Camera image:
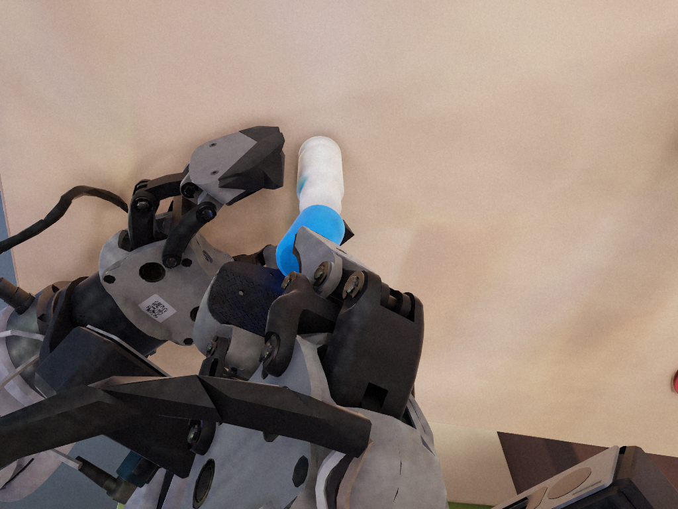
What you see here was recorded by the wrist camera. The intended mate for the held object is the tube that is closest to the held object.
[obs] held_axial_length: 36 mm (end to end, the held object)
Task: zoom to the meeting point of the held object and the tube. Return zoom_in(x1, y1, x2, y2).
zoom_in(270, 170, 380, 280)
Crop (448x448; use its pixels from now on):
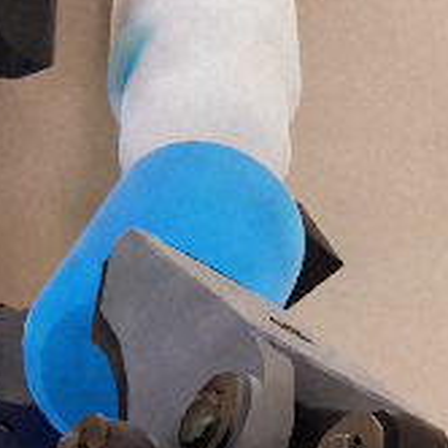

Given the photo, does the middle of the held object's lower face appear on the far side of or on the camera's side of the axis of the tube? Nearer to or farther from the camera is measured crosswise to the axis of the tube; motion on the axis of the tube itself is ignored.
far side

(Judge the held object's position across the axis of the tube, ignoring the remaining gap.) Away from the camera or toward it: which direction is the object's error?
Away from the camera.

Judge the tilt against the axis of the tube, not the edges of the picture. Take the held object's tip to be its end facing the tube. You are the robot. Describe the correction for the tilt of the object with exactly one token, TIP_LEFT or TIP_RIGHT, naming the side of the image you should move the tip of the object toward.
TIP_LEFT

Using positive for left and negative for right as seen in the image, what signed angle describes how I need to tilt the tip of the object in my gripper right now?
14.4°

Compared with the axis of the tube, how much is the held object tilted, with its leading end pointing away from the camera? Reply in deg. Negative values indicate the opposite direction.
10.7

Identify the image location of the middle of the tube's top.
(205, 159)

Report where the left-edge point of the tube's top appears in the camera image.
(118, 160)

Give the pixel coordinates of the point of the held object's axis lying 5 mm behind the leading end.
(195, 251)

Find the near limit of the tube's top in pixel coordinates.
(204, 84)

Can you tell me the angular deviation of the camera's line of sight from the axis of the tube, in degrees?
33.8

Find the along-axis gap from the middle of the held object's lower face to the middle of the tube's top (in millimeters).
14

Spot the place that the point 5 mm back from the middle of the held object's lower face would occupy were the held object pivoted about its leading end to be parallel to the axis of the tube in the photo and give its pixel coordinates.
(206, 258)

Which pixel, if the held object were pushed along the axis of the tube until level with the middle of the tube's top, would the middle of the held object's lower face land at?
(205, 171)
